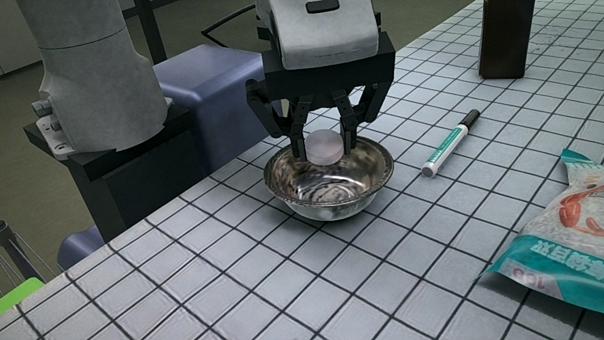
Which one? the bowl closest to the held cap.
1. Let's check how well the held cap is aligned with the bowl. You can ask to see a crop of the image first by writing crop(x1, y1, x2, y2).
crop(240, 60, 450, 270)
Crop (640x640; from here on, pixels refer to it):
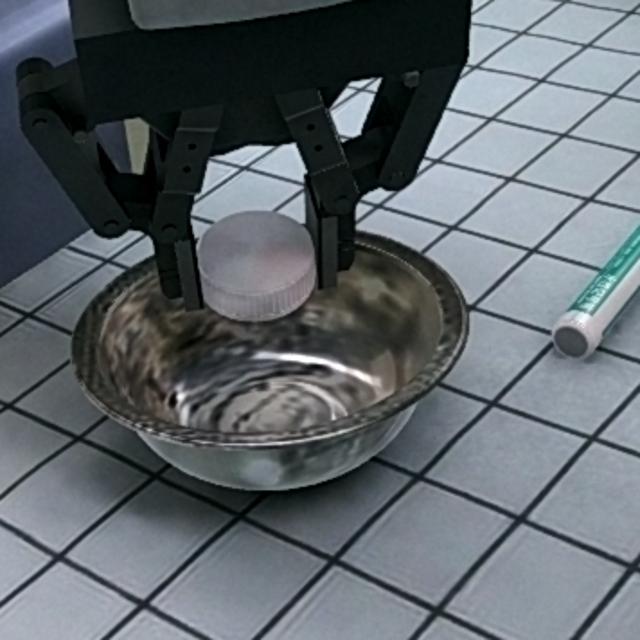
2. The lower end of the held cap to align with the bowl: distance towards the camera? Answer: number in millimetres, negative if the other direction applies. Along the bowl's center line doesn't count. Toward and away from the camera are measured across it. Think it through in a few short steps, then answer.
Leading end at (256, 279), bowl at (267, 320)
Gap along the axis ≈ 5.5 mm
Pushed straight in, it lands at (257, 292)
Its miss has a component of 28.2 px away from the camera
Scale that way ≈ 1.58 px/mm
Offset = 28.2 / 1.58 = 17.8 mm
Answer: 17.8
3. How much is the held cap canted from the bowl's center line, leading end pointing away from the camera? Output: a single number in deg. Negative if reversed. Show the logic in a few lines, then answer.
If it were straight, the held cap would be seen about 58° from end-on
It's seen about 45° from end-on
Its rear end leans 58 - 45 = 13° towards the camera, so its leading end points away from the camera
Answer: 13
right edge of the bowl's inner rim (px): (446, 299)
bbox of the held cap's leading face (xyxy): [198, 239, 314, 321]
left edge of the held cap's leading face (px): (198, 285)
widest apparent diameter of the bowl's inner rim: 354 px
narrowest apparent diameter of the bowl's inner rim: 198 px
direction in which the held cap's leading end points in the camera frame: [0.09, 0.68, 0.73]
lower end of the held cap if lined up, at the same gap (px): (266, 306)
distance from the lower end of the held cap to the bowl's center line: 18.0 mm
